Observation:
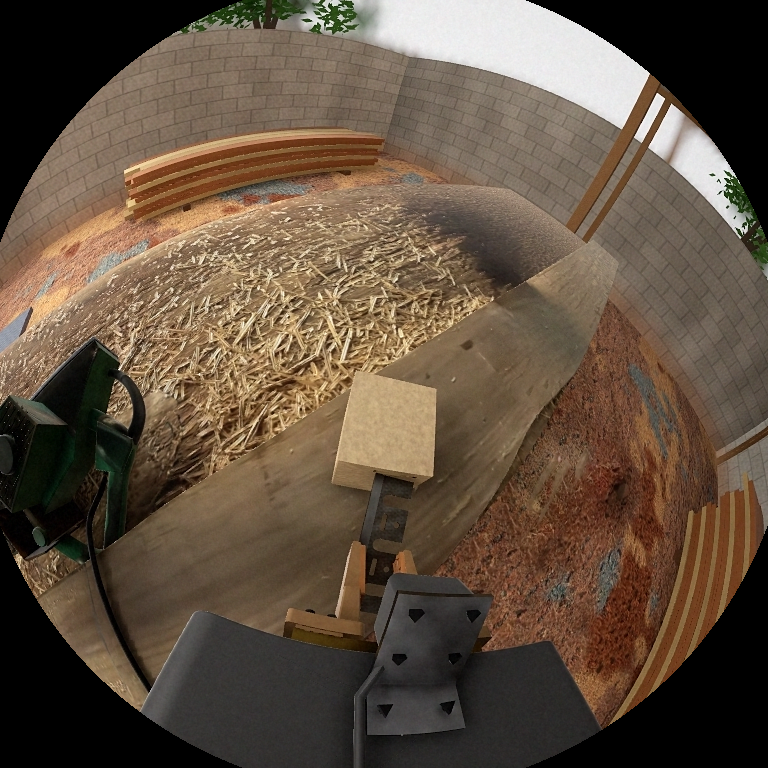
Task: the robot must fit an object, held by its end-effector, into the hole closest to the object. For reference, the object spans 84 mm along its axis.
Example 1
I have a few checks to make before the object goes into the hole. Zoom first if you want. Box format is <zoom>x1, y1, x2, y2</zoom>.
<zoom>310, 430, 490, 610</zoom>
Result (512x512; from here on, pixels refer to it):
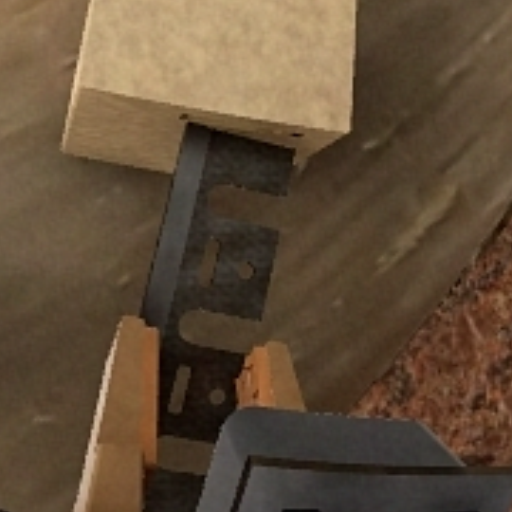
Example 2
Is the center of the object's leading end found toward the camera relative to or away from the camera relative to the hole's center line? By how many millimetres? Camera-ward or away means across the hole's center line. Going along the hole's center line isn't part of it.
Can't tell exactly from this view: somewhere between 3 mm toward and 7 mm away. A closer look or another angle would help.
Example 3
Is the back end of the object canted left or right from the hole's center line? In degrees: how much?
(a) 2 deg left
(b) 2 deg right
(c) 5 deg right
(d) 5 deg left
d
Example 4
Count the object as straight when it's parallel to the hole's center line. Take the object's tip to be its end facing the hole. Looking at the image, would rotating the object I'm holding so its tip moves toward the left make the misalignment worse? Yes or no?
No
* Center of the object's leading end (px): (240, 136)
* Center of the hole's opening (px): (242, 126)
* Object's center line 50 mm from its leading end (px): (190, 363)
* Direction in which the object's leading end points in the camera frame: [0.21, -0.82, 0.53]
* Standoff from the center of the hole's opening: 1 mm
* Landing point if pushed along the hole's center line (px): (241, 131)
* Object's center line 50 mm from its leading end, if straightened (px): (213, 367)
